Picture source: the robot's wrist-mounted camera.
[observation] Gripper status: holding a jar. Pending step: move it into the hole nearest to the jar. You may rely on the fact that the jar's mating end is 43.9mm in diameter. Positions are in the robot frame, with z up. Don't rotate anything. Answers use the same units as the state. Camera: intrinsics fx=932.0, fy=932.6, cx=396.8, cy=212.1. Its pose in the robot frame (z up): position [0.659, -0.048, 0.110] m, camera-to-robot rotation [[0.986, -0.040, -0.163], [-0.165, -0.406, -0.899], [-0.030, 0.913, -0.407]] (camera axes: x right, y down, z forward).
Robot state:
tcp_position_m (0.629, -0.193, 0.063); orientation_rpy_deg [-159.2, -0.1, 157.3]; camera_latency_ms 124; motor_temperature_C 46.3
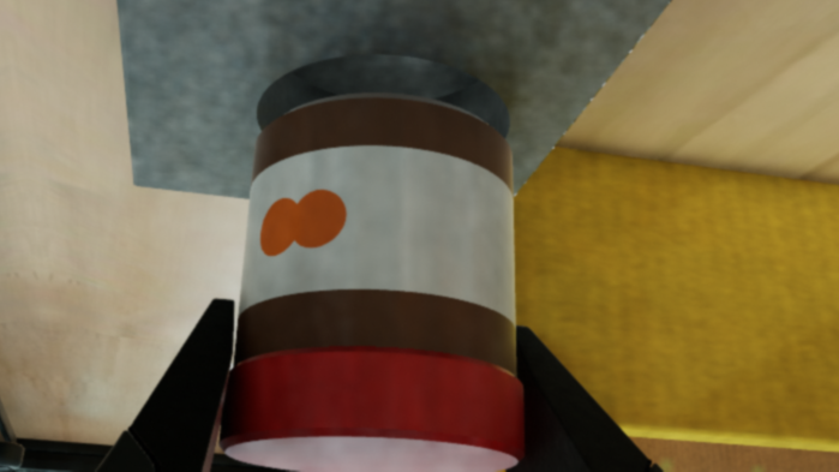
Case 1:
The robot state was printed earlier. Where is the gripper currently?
(0.629, -0.193, 0.063)
